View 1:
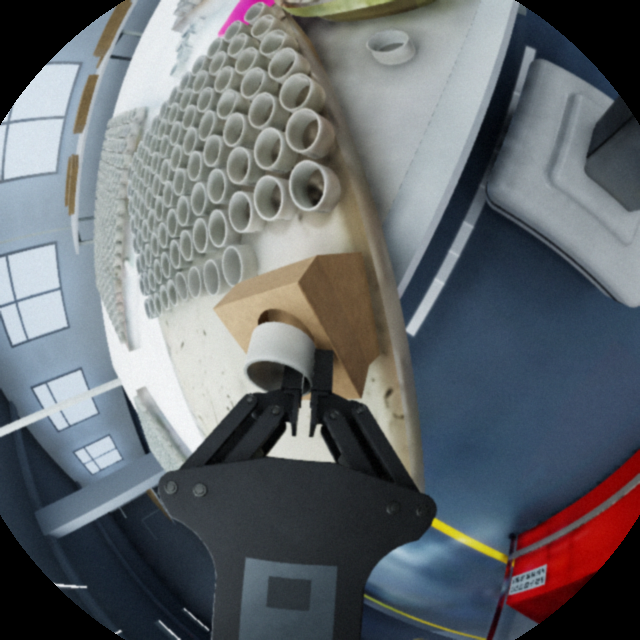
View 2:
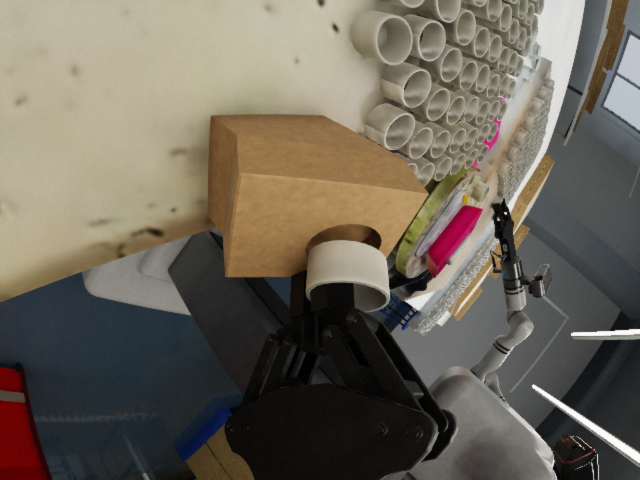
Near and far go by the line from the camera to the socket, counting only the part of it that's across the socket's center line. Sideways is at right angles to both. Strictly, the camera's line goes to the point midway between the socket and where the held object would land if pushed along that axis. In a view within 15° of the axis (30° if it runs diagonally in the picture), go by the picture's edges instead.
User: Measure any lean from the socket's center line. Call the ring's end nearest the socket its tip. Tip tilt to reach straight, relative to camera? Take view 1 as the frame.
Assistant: 2.5° away from the camera.
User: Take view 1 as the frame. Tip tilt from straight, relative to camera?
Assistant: 2.5° toward the camera.
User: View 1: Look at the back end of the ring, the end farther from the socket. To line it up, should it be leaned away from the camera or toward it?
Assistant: Toward it
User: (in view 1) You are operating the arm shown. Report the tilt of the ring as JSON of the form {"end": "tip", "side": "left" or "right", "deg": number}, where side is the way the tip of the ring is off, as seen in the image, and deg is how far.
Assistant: {"end": "tip", "side": "left", "deg": 16.3}
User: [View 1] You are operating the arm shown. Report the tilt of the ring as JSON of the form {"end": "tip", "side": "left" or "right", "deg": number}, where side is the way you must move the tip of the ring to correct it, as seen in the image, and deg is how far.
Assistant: {"end": "tip", "side": "right", "deg": 16.3}
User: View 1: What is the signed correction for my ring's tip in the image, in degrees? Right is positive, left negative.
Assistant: 16.3°
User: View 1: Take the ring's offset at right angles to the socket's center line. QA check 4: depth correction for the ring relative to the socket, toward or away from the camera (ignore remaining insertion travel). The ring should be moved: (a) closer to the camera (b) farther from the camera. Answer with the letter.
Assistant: b
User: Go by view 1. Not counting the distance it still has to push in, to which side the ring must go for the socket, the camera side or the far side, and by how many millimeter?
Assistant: To the far side, 1.7 mm.
